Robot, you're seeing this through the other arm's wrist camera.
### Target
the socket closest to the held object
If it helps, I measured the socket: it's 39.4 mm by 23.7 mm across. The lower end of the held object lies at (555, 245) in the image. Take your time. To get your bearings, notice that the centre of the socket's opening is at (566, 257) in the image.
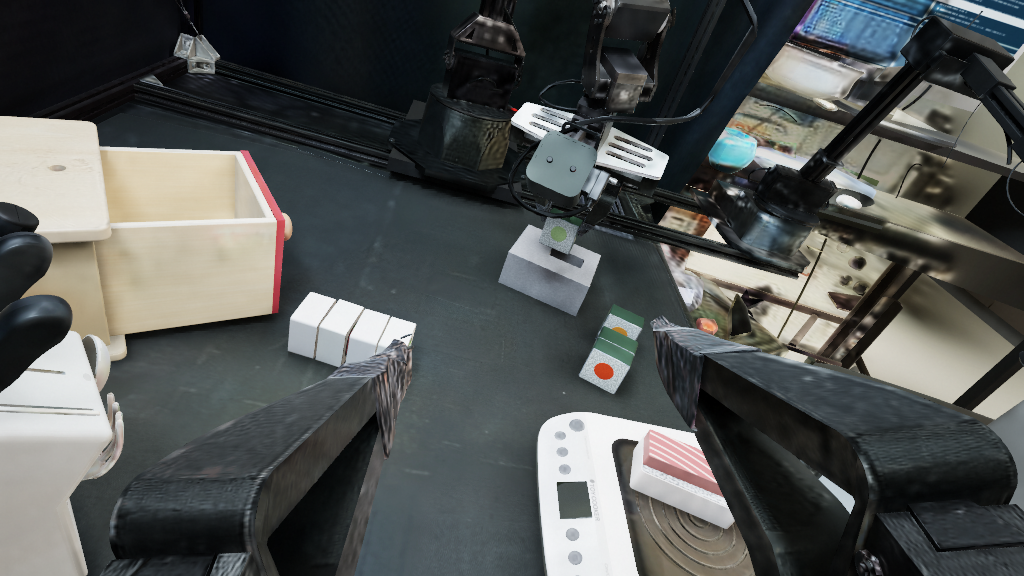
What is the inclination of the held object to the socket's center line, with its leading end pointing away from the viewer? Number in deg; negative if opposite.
0

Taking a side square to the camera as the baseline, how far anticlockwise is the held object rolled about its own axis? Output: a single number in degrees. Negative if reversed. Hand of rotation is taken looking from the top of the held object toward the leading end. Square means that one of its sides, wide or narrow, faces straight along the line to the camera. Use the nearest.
-5

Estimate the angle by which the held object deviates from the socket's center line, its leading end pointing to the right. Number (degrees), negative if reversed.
1

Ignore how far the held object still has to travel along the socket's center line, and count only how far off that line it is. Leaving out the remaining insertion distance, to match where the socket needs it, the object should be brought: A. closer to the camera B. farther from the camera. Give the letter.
A

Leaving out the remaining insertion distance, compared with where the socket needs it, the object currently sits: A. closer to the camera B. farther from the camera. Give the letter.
B

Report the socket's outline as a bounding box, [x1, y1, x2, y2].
[548, 246, 584, 268]

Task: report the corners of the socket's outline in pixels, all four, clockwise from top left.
(553, 246), (584, 259), (580, 268), (548, 254)

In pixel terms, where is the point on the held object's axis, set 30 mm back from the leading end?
(563, 222)

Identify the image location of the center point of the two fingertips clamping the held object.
(561, 227)

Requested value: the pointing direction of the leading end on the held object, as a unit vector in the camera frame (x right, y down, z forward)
[-0.28, 0.80, 0.54]

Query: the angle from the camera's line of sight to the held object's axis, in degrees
64°

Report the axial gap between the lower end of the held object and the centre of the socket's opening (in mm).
1 mm

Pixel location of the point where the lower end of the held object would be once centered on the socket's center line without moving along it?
(567, 256)

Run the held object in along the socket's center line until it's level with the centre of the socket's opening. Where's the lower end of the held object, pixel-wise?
(554, 246)
